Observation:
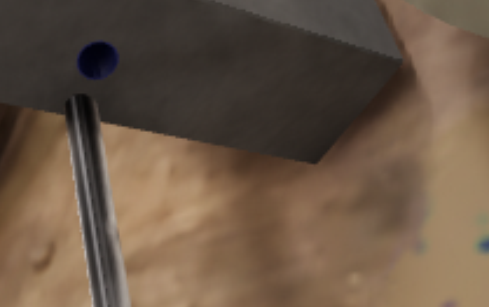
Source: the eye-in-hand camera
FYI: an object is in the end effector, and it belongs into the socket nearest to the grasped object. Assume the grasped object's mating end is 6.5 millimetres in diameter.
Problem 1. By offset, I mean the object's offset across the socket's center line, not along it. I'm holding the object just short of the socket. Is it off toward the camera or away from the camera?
It's off away from the camera.

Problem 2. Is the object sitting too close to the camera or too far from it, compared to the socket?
Too far

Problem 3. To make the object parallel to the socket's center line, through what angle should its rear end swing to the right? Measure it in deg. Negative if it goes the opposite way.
3

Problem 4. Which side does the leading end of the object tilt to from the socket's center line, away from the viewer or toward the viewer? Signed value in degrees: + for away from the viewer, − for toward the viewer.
-1
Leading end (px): [80, 104]
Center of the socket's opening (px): [97, 61]
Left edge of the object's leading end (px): [63, 108]
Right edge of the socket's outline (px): [117, 55]
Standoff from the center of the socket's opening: 5.4 mm
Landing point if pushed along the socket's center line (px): [75, 84]
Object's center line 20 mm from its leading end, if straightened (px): [98, 185]
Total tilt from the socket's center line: 3°
